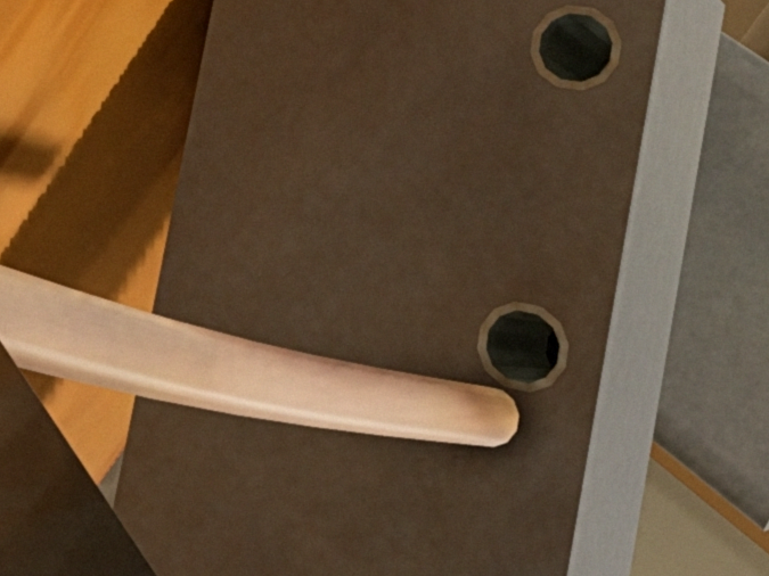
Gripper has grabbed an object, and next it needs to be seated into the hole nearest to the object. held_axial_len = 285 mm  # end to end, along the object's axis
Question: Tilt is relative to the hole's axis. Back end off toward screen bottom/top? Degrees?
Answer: Toward screen top, 3°
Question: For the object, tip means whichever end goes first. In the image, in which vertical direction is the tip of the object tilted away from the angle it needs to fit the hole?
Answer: Down
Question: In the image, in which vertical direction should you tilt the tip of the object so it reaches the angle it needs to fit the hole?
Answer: Up
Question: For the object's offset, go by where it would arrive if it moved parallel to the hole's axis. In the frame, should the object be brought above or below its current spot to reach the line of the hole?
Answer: Above
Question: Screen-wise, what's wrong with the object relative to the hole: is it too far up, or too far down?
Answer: It's too far down on the screen.
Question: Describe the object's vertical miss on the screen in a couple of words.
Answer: Too far down
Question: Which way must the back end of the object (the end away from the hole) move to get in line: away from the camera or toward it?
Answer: Toward it
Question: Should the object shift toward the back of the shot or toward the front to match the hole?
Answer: Toward the front
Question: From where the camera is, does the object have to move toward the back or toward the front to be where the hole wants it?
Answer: front
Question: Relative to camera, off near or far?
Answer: Far
